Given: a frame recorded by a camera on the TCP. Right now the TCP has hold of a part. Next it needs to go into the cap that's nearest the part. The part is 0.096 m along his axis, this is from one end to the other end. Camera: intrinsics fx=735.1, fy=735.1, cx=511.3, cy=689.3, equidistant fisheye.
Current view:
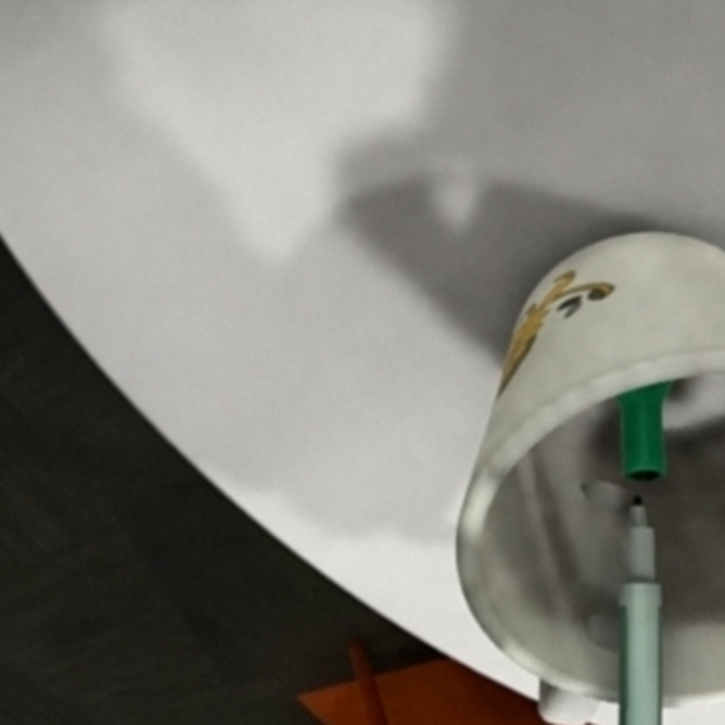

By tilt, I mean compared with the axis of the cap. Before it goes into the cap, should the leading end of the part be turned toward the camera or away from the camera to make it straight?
away
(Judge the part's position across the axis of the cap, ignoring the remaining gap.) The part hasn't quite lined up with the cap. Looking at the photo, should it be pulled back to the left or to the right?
It should be pulled back to the right.
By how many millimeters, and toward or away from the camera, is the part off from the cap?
4 mm toward the camera.
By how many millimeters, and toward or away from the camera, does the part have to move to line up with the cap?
4 mm away from the camera.
